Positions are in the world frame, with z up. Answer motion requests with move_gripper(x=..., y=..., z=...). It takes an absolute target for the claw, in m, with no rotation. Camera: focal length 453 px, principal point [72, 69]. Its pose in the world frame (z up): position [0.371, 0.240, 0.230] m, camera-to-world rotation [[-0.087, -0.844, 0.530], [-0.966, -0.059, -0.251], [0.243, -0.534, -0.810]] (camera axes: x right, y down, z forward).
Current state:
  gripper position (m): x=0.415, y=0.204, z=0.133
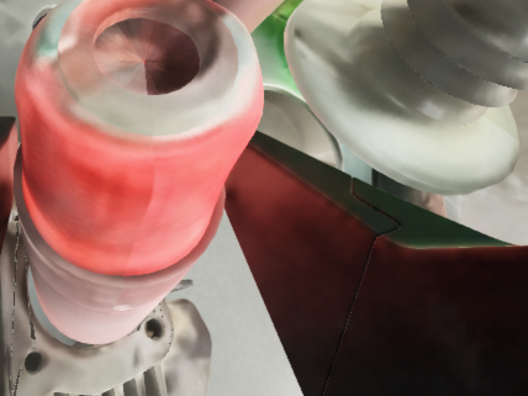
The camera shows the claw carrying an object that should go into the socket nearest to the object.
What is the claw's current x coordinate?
0.415
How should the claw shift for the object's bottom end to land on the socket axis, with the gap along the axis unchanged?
move_gripper(x=0.415, y=0.204, z=0.133)
